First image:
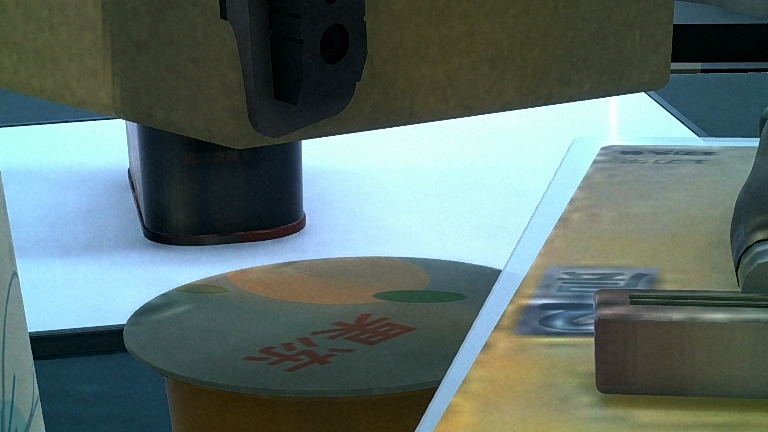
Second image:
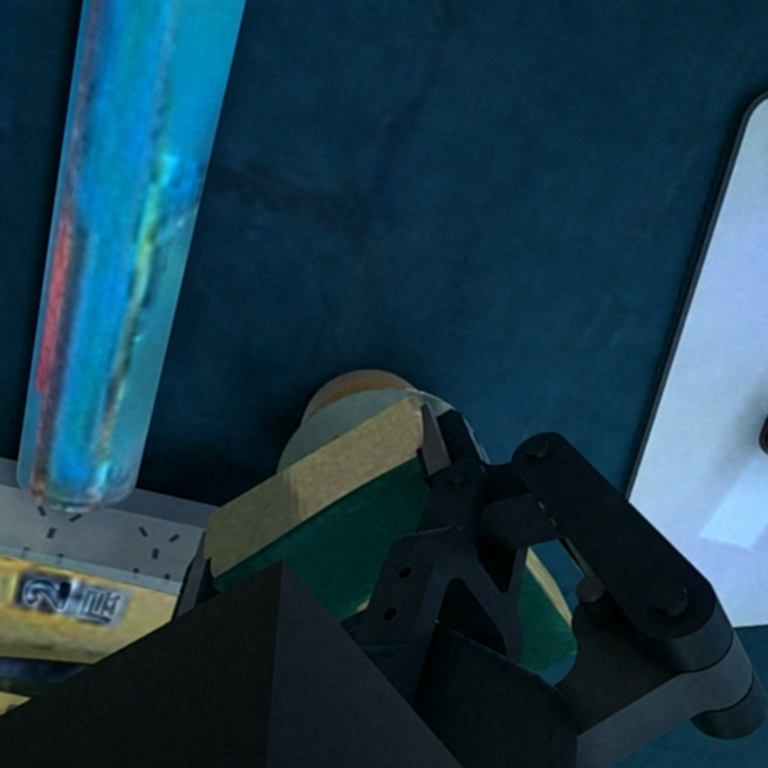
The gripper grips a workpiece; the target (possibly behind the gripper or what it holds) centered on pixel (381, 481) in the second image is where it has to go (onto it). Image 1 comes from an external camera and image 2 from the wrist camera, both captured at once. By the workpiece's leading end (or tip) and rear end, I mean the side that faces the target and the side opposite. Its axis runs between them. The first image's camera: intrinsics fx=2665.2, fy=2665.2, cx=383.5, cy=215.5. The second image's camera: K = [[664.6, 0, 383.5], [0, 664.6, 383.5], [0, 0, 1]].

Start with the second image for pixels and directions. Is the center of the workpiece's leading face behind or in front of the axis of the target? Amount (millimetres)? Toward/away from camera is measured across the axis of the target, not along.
2.3 mm in front
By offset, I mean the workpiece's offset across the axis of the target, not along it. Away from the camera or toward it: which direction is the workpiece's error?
Toward the camera.
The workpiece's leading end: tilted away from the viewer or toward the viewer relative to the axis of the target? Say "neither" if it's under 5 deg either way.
Toward
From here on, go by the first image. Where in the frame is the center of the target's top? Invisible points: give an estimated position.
[346, 317]
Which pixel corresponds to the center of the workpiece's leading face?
[324, 87]
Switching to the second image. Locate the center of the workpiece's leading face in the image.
[401, 552]
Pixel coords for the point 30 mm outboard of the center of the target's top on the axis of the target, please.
[395, 530]
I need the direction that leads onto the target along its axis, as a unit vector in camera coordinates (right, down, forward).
[-0.18, -0.45, 0.87]
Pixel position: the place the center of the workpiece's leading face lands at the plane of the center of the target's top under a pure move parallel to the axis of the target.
[379, 476]
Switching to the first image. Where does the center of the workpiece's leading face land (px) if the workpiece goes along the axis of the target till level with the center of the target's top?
[335, 320]
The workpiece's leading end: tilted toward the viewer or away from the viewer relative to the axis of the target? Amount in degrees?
3 deg toward
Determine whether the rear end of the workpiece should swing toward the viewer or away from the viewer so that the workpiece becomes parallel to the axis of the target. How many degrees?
3 deg toward
